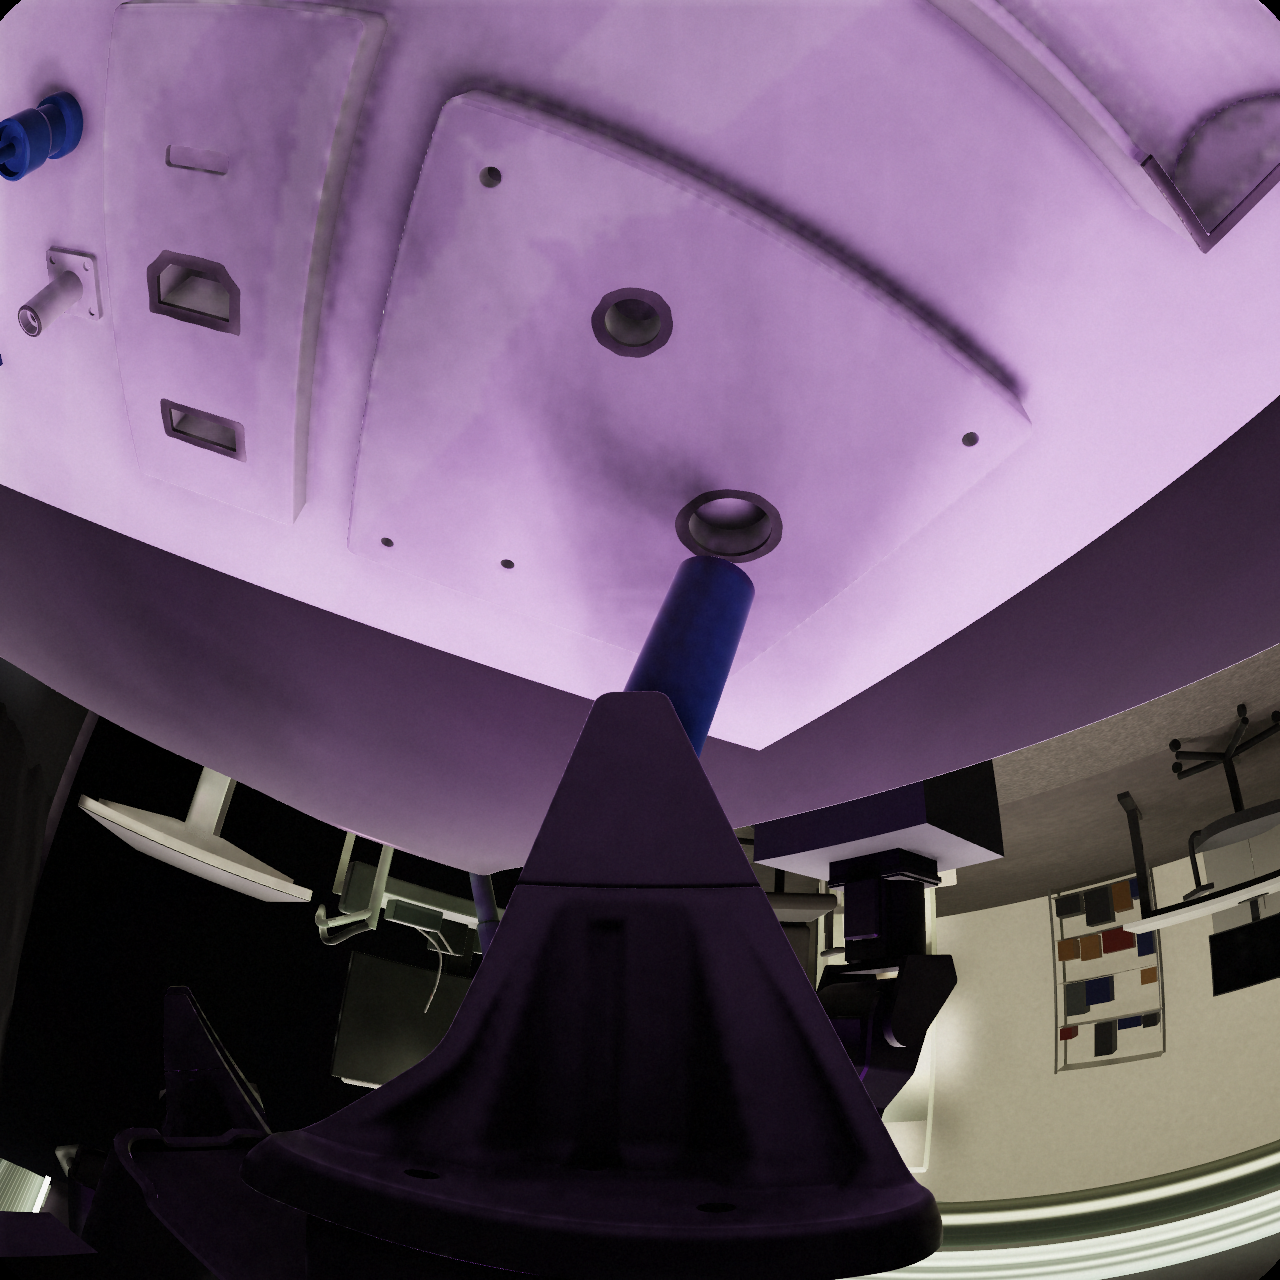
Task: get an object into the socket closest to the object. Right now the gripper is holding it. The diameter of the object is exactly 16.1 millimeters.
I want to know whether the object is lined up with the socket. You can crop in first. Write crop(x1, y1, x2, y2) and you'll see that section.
crop(590, 420, 890, 720)
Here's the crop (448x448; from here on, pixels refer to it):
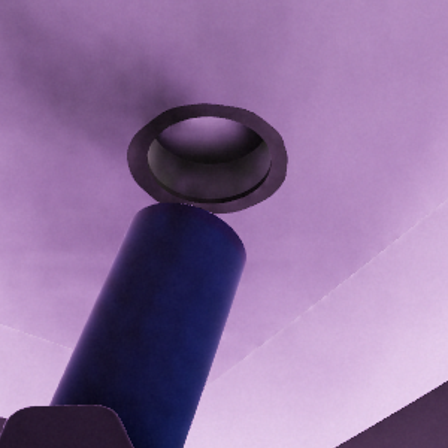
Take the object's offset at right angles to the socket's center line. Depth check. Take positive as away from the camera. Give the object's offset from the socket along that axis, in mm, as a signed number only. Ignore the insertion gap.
+2.5
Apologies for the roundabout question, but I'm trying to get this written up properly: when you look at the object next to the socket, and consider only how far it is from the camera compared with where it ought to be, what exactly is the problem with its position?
It's too far from the camera
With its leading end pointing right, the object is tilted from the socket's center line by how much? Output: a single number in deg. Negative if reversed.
15
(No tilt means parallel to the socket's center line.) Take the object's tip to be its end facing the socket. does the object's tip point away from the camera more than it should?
yes
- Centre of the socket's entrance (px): x=209, y=162
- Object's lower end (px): x=187, y=243
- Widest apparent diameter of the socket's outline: 124 px
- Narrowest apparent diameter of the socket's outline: 86 px
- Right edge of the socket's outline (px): x=272, y=164
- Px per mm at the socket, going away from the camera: 5.1
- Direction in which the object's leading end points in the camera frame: [0.35, -0.78, 0.52]
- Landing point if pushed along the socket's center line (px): x=190, y=174
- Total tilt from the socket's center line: 15°
